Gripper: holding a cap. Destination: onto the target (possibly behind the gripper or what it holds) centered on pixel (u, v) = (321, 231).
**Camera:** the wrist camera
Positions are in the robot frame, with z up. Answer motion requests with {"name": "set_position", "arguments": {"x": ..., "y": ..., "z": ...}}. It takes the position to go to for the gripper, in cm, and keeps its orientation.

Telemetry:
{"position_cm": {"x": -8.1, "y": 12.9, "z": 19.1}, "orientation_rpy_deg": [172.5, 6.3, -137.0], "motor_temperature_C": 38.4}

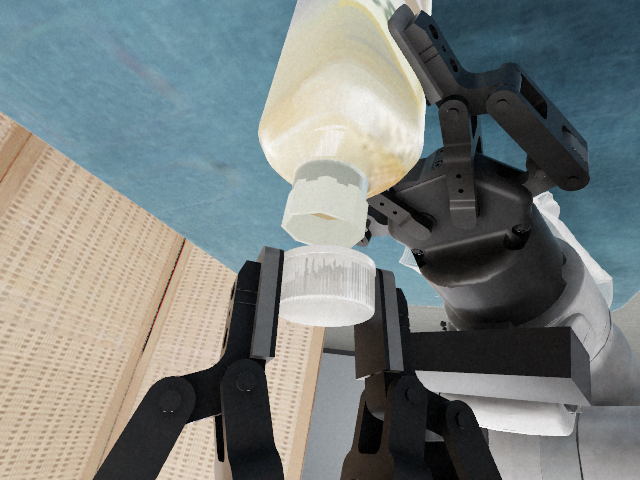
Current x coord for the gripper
-8.1 cm
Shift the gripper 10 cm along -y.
{"name": "set_position", "arguments": {"x": -8.1, "y": 2.9, "z": 19.1}}
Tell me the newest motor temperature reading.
38.4 C
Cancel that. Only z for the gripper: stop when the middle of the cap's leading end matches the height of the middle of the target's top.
{"name": "set_position", "arguments": {"x": -8.1, "y": 12.9, "z": 17.9}}
